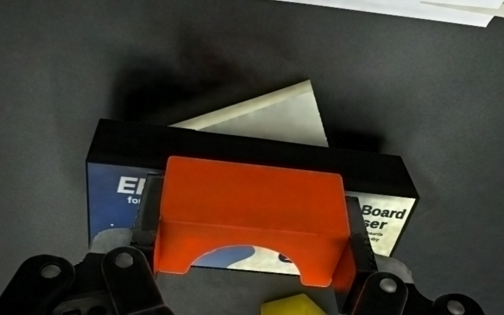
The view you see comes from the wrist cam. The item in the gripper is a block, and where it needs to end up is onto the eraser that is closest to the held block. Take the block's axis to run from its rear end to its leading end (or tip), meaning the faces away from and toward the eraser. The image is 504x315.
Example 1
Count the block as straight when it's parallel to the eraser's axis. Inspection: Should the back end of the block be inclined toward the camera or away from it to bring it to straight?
The back end should be inclined 7° toward the camera.

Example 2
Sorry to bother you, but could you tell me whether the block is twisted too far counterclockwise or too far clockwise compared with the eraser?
Counterclockwise

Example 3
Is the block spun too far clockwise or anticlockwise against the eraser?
anticlockwise

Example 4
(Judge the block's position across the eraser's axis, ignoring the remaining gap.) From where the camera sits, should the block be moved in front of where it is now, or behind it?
behind

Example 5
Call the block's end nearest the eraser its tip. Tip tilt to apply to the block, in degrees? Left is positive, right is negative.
+3°

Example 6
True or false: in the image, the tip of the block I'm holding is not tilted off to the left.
True

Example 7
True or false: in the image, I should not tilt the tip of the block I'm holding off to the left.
False
